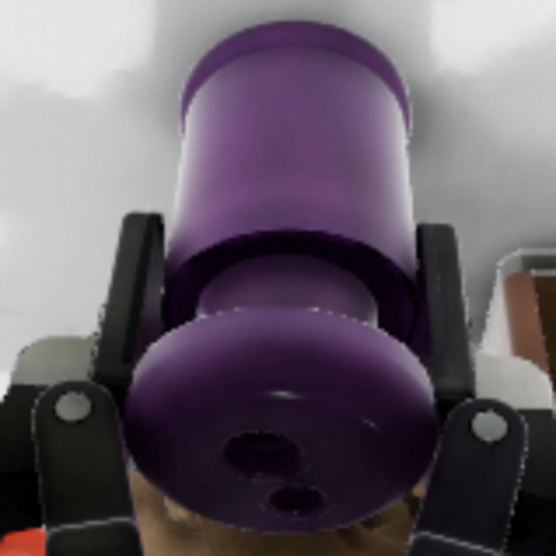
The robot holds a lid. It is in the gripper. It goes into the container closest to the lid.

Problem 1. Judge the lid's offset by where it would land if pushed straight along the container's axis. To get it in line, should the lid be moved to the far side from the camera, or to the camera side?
To the far side from the camera, 1.9 mm.
